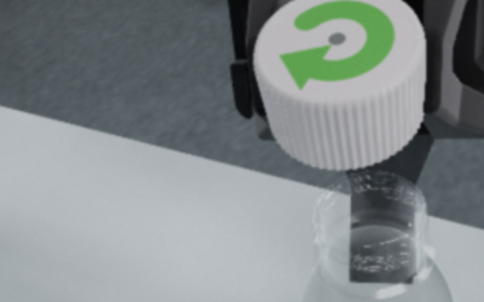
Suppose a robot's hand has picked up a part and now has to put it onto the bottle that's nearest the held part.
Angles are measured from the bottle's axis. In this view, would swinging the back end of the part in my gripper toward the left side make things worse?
Yes

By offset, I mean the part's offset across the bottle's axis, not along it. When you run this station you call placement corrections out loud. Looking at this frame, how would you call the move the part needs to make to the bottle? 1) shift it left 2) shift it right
2

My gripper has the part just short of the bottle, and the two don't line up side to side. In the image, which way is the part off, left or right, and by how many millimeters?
Left, 3.4 mm

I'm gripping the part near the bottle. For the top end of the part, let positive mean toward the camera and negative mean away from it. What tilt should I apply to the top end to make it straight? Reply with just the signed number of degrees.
-12

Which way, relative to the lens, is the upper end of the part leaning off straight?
Toward the lens

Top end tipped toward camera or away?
toward

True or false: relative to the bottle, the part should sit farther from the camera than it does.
True

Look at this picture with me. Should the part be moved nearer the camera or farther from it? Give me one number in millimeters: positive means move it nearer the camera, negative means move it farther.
-3.8 mm
